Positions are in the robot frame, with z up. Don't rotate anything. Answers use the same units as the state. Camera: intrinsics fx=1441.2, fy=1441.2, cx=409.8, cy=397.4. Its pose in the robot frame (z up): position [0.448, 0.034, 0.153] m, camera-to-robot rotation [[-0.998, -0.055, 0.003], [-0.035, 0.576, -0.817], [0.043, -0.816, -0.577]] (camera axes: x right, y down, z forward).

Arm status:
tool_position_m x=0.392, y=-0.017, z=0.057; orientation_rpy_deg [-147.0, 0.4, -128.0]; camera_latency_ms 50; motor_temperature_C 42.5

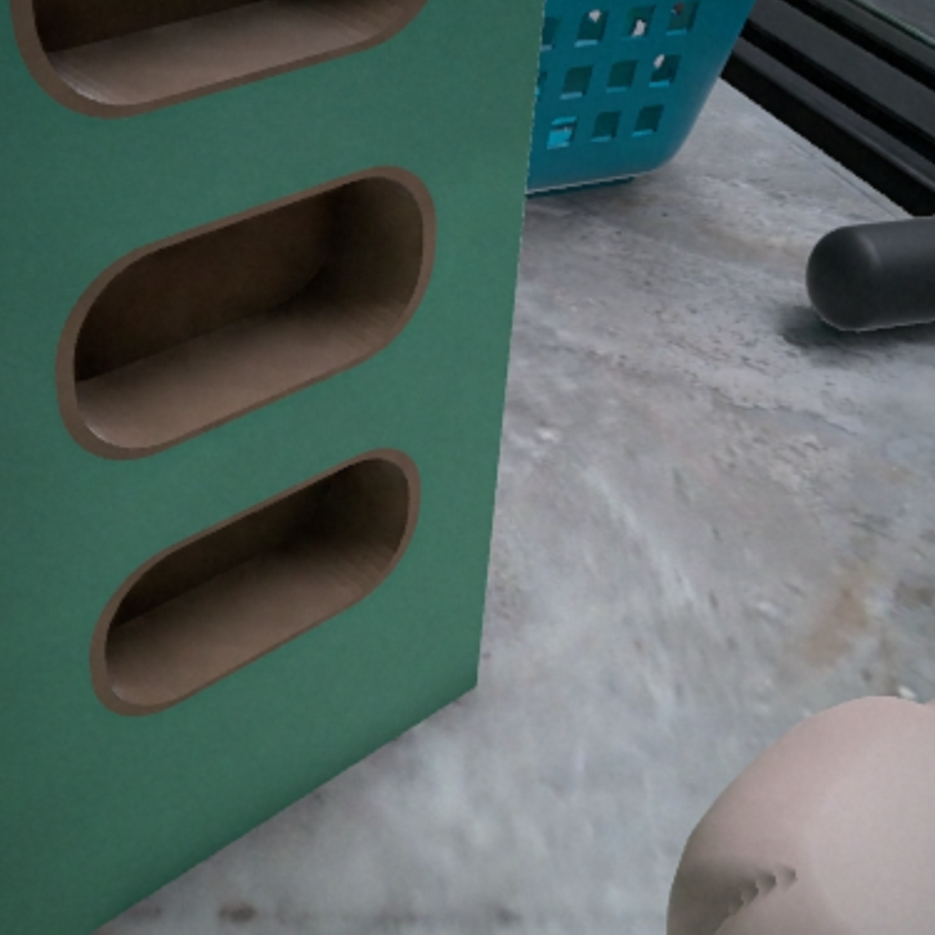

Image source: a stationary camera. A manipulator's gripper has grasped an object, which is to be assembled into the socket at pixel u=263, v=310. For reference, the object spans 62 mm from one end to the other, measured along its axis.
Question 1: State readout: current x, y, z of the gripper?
x=0.392, y=-0.017, z=0.057
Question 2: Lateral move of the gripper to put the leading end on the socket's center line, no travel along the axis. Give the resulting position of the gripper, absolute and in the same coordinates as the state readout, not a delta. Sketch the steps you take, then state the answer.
Now at x=0.392, y=-0.017, z=0.057
Move by x=0.000, y=0.000, z=0.016
x: 0.392 + 0.000 = 0.392
y: -0.017 + 0.000 = -0.017
z: 0.057 + 0.016 = 0.073
=> x=0.392, y=-0.017, z=0.073
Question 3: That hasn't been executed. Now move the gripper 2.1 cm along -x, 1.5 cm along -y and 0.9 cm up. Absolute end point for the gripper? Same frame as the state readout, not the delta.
x=0.371, y=-0.032, z=0.066
